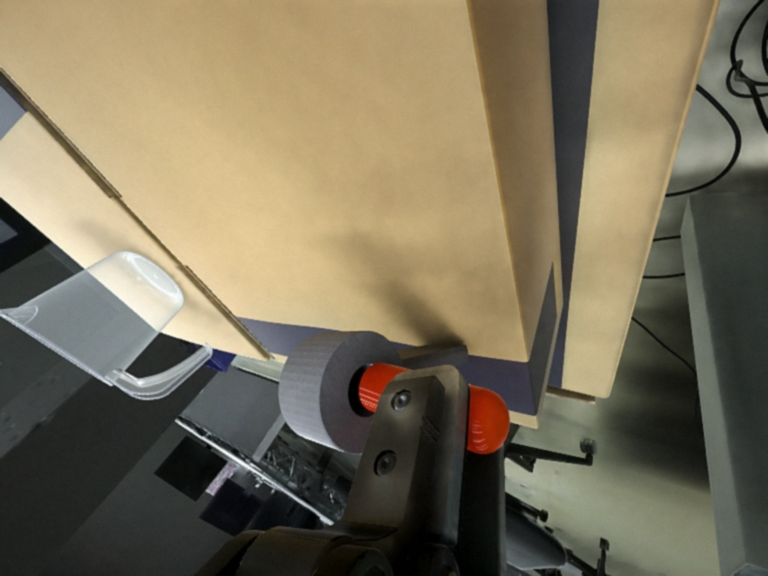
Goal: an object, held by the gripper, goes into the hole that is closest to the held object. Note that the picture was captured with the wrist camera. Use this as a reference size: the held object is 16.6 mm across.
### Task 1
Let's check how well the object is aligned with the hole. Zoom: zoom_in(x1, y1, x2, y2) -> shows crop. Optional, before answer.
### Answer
zoom_in(330, 280, 560, 510)
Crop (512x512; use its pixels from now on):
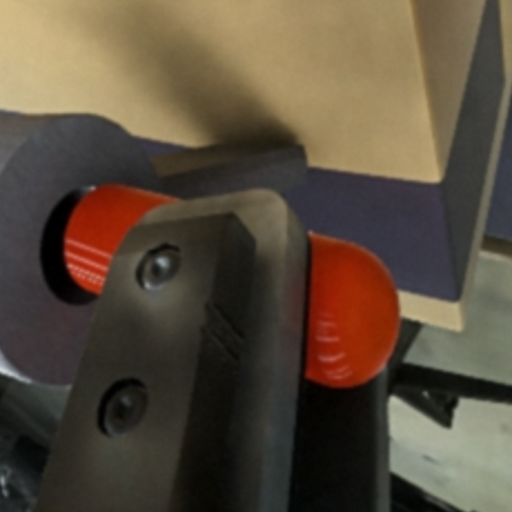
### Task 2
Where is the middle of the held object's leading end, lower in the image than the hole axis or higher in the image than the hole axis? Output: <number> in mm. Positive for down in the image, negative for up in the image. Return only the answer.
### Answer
-2
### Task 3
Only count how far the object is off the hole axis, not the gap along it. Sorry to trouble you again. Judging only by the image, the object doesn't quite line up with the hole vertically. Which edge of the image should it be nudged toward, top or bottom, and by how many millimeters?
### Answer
Bottom, 2 mm
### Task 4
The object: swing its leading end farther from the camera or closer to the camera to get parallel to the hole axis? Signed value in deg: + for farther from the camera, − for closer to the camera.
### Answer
-3.2
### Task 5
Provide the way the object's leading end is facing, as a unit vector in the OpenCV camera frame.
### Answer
[-0.66, 0.01, 0.75]
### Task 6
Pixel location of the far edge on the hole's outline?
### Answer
x=123, y=250
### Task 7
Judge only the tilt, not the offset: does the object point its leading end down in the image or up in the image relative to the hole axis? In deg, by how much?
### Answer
Up, 6.8°
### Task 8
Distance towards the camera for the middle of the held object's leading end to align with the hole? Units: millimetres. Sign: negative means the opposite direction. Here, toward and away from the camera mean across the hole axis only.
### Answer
2
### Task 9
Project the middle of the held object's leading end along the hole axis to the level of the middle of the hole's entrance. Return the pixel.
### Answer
x=93, y=234
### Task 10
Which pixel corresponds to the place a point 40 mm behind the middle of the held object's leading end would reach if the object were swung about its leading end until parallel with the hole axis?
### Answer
x=335, y=266
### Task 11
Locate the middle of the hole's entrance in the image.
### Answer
x=84, y=245
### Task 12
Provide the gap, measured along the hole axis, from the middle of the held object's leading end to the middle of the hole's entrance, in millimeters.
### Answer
3 mm
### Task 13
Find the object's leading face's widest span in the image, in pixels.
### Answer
109 px
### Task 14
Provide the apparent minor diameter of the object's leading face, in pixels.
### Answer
77 px
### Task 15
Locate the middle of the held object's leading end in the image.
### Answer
x=104, y=236
